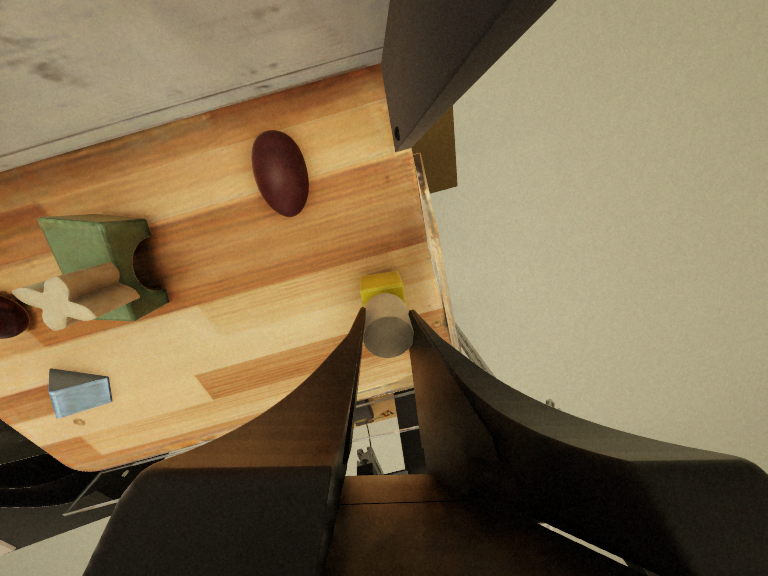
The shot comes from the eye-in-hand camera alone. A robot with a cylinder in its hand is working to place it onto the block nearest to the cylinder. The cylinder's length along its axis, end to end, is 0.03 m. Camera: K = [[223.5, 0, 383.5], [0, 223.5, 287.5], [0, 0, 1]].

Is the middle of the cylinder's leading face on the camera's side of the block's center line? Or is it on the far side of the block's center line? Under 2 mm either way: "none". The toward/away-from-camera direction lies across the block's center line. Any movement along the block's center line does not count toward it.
far side

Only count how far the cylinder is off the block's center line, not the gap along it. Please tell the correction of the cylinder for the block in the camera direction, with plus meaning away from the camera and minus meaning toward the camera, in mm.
-3.1 mm

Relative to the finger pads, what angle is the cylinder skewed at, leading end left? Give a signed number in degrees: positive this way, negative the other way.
0.0
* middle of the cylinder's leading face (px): (385, 312)
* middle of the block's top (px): (384, 306)
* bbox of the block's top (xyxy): [359, 283, 407, 327]
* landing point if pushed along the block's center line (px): (384, 310)
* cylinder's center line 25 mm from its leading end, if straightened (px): (389, 332)
